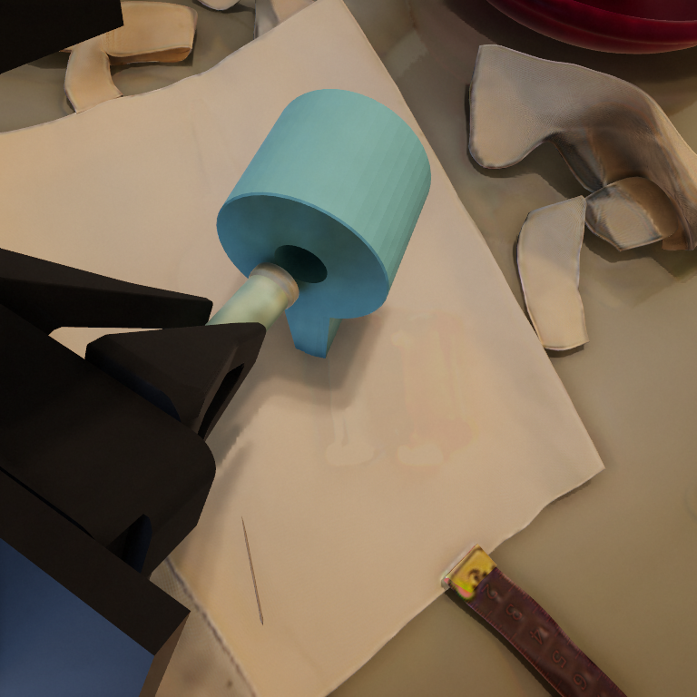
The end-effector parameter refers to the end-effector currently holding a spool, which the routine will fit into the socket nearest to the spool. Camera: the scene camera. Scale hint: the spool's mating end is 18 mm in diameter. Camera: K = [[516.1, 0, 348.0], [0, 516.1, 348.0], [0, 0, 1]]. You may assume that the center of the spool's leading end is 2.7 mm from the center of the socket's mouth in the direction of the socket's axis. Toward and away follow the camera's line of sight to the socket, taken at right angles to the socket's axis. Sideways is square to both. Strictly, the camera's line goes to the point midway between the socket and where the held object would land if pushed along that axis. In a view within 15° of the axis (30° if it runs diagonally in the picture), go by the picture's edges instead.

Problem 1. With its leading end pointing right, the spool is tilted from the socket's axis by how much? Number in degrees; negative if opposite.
11
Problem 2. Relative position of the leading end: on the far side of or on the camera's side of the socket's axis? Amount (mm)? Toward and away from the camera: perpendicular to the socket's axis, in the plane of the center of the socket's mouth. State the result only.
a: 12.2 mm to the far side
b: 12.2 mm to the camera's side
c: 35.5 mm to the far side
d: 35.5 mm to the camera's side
a
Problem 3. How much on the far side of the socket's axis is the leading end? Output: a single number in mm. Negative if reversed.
12.2
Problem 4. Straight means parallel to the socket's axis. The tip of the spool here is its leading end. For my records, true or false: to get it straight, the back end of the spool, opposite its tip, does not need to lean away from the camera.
False
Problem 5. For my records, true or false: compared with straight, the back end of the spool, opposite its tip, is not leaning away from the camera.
True
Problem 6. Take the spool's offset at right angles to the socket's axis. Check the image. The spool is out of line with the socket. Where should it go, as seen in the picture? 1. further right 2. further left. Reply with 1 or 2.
1
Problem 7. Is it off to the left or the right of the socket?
left
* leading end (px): (278, 281)
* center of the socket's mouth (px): (300, 264)
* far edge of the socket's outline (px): (293, 277)
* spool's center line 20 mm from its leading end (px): (244, 319)
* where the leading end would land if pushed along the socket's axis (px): (281, 275)
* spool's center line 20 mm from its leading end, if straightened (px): (253, 327)
